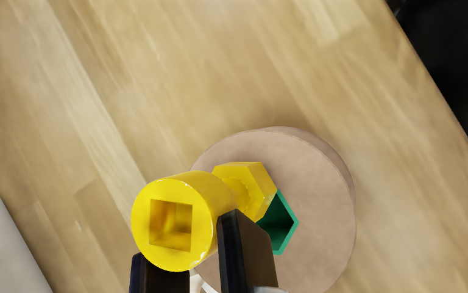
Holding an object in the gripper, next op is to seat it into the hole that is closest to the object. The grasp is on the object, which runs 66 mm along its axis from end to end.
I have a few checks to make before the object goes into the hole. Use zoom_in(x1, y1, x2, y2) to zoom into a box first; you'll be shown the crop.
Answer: zoom_in(110, 73, 330, 293)
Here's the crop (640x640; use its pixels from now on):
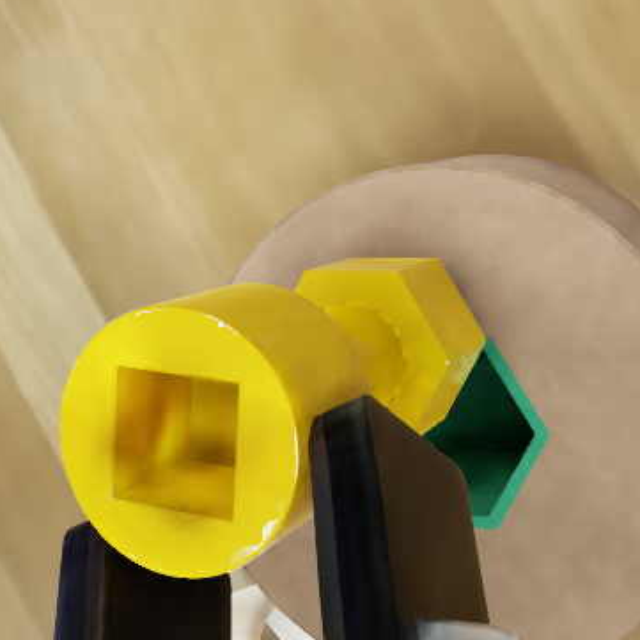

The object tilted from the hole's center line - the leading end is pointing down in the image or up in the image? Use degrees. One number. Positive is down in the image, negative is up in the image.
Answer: 0

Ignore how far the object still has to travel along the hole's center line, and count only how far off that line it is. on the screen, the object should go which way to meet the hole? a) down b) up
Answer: a

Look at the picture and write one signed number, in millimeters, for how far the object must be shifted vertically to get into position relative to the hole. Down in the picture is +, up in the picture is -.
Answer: +14.9 mm

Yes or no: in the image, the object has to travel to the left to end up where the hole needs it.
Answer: No

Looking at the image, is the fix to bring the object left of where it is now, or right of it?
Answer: The fix is to bring it right.

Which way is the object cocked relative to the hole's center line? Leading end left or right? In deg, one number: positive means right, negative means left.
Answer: 6

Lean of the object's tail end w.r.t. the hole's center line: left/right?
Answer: left

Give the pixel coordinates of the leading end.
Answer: (397, 337)

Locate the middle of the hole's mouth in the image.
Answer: (438, 432)

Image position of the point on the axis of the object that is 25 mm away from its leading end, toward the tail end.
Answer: (334, 368)

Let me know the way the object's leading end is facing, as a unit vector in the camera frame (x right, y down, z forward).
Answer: [0.38, -0.07, 0.92]

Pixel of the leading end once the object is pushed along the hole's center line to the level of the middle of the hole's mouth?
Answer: (401, 335)

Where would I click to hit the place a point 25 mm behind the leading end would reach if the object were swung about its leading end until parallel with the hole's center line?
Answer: (351, 370)

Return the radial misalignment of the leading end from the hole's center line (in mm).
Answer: 16.1
